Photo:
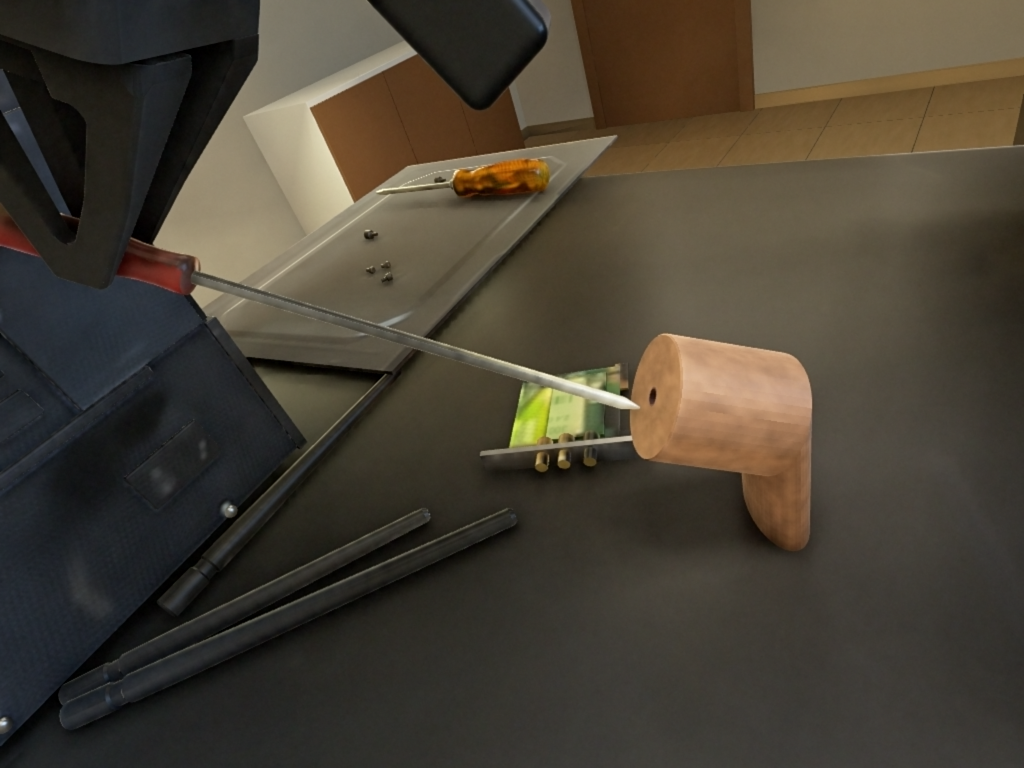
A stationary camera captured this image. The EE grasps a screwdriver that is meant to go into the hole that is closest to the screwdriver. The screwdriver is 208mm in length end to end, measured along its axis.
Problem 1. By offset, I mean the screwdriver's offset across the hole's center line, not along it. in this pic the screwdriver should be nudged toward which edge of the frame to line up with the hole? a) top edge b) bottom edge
a

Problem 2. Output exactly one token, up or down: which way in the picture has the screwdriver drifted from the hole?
down

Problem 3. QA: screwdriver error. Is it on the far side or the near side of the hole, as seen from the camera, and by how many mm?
Near side, 4.0 mm

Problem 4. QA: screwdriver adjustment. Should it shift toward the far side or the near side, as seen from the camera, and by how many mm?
Far side, 4.0 mm

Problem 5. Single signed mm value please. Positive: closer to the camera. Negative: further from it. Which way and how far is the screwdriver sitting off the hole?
4.0

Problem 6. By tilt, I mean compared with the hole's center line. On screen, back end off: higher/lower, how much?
Higher, 8.0°

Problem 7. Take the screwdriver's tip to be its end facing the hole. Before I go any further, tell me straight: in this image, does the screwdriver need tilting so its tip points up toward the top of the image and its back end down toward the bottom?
Yes
